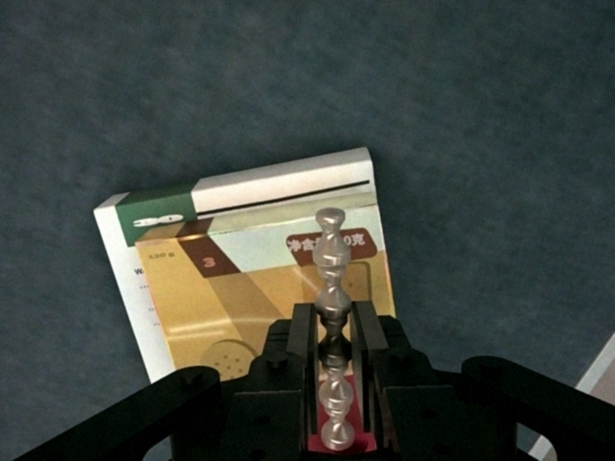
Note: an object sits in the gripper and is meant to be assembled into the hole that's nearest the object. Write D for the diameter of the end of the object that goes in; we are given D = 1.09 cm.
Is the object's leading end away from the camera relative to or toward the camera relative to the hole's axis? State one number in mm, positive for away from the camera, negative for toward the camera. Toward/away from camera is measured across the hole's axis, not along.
+0.6
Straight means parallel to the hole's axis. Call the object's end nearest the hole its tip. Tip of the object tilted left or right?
Left
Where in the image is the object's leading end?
x=338, y=439
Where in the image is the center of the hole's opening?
x=349, y=444
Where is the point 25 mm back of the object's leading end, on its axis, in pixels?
x=335, y=376
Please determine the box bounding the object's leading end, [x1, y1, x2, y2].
[321, 428, 354, 452]
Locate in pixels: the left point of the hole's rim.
x=331, y=448
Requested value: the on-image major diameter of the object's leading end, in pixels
33 px
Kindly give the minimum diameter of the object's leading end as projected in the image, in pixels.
24 px
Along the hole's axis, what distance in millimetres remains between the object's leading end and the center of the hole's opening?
2.3 mm
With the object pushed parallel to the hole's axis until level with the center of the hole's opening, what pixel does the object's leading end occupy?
x=339, y=445
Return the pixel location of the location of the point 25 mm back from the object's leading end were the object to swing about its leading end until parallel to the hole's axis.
x=324, y=377
